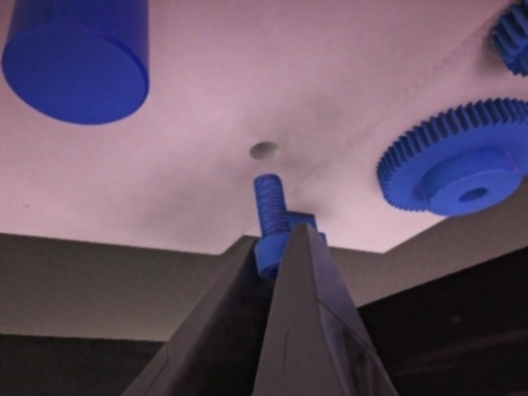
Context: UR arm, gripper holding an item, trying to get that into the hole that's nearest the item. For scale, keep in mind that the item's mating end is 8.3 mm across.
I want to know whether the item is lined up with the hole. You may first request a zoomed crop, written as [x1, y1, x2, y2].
[150, 100, 360, 310]
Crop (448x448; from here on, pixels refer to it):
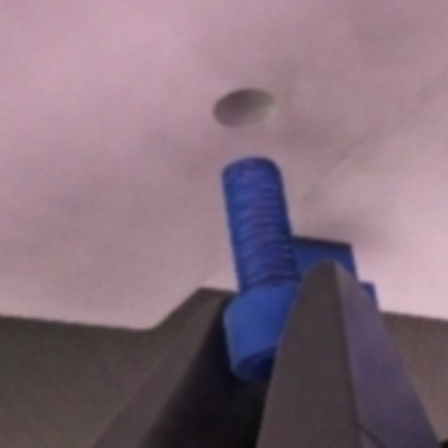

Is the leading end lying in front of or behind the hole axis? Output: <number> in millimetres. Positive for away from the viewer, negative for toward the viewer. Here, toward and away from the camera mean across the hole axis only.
2.4

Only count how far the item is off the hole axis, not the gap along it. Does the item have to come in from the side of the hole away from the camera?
Yes

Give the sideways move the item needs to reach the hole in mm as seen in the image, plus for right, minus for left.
+0.7 mm

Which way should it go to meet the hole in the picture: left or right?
Right

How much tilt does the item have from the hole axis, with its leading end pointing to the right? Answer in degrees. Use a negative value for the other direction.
-0.5
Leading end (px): (250, 173)
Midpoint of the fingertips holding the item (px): (292, 291)
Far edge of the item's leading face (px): (253, 188)
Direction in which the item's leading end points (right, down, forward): [-0.15, -0.85, 0.50]
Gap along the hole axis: 9.1 mm
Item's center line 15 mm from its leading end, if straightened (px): (267, 269)
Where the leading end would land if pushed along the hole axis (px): (241, 120)
